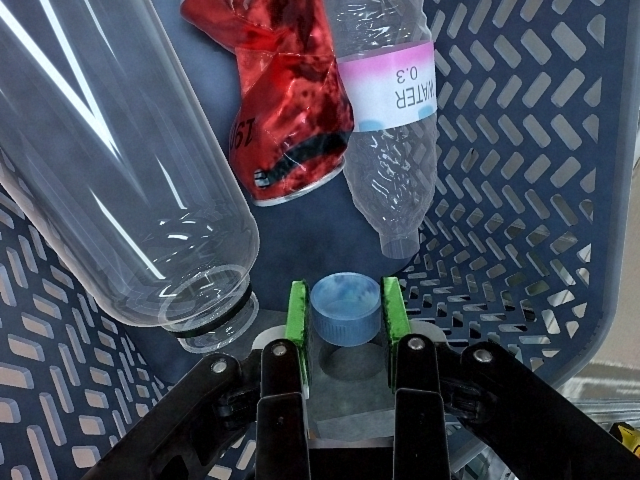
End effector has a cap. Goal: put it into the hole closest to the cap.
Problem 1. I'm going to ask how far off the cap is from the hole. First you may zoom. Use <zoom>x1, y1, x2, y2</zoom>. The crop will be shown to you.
<zoom>260, 250, 450, 440</zoom>
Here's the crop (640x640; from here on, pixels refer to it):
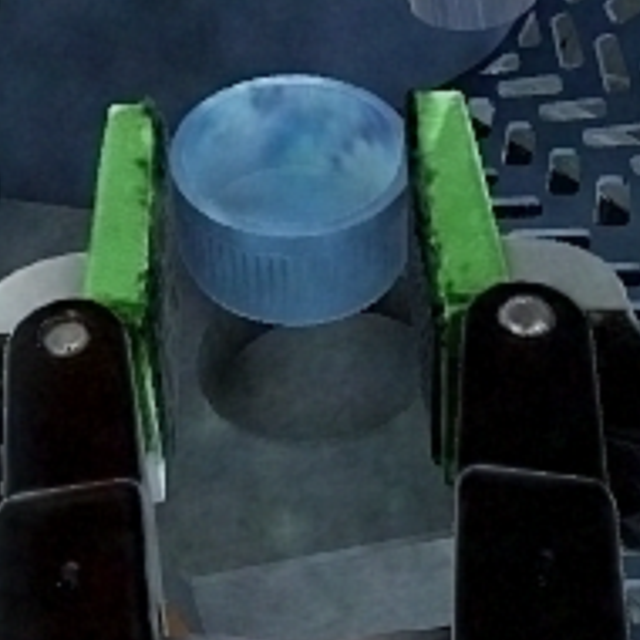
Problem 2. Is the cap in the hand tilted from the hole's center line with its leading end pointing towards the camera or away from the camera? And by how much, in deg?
Away, 8 degrees
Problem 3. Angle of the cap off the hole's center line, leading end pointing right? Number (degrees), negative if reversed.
-8
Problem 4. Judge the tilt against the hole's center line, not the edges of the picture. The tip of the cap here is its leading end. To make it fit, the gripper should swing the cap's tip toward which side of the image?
Right
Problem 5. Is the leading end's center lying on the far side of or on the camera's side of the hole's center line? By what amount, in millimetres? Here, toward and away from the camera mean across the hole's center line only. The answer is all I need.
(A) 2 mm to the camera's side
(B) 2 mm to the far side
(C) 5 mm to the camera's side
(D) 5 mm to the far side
A
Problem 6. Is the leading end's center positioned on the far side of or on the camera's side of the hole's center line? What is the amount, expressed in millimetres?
Camera's side, 2 mm
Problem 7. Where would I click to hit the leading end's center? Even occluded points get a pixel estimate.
(294, 244)
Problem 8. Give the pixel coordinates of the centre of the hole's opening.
(319, 344)
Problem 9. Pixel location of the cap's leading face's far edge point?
(279, 169)
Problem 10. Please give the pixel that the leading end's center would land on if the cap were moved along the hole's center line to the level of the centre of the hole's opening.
(320, 357)
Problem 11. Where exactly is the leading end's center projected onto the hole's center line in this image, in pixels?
(293, 232)
